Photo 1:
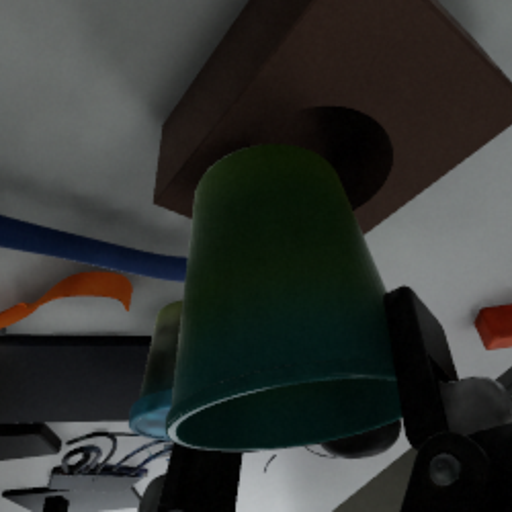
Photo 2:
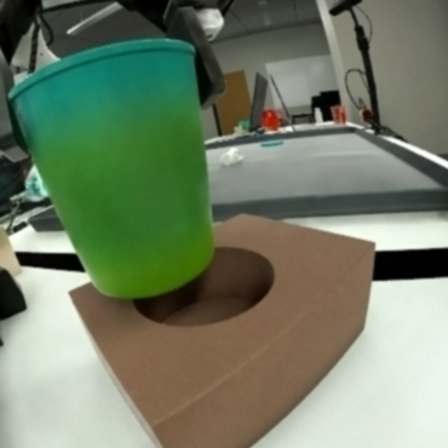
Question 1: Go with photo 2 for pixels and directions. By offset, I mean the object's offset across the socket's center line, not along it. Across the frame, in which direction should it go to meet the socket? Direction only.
right

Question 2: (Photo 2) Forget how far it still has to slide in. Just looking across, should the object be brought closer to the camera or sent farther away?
closer

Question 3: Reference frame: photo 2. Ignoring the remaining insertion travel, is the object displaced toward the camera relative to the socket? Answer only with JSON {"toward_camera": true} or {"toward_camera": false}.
{"toward_camera": false}

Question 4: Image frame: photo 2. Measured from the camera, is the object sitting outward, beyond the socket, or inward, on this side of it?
Outward

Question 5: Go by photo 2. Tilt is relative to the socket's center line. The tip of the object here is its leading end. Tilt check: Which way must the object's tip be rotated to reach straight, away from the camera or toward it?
The tip must be rotated 4° toward the camera.

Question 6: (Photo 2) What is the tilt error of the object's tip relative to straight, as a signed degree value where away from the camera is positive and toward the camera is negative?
+4°
